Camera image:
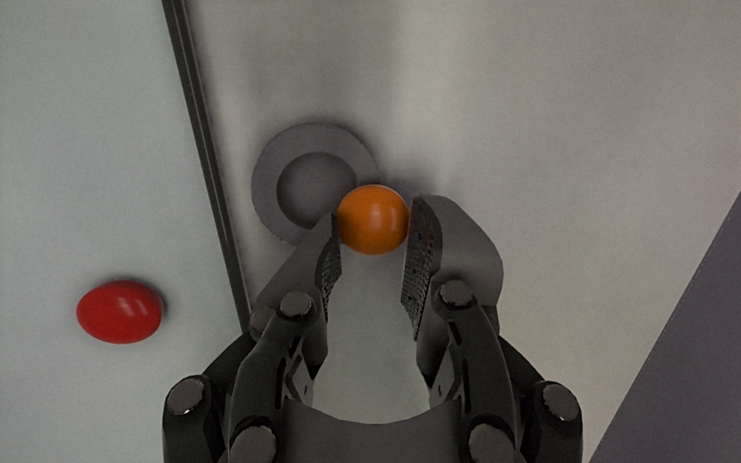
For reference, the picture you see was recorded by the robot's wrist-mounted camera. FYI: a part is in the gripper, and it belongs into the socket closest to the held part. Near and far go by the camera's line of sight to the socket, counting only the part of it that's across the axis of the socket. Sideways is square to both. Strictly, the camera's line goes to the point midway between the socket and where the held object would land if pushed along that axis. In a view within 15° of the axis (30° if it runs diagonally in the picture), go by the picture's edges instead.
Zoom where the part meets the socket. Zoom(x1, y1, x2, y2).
zoom(230, 0, 560, 330)
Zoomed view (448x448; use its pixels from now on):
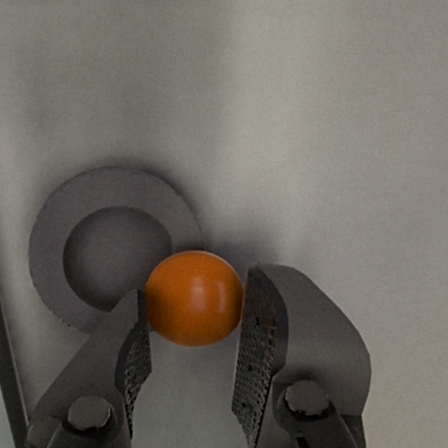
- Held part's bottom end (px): (194, 295)
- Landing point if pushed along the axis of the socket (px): (189, 287)
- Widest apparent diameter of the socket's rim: 113 px
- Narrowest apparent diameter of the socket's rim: 107 px
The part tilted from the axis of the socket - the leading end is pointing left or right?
Right
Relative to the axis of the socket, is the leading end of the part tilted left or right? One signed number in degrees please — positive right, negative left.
12
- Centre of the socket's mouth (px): (120, 262)
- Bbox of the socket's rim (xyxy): [62, 206, 175, 313]
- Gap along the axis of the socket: 6 mm
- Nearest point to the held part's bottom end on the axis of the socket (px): (122, 269)
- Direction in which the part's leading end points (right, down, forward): [0.00, -0.41, 0.91]
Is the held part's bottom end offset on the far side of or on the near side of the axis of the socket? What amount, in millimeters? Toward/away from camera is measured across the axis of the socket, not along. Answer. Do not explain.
Far side, 17 mm
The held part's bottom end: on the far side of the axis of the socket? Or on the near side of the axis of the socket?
Far side
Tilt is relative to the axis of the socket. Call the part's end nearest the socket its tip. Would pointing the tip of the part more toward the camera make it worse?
No
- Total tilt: 13°
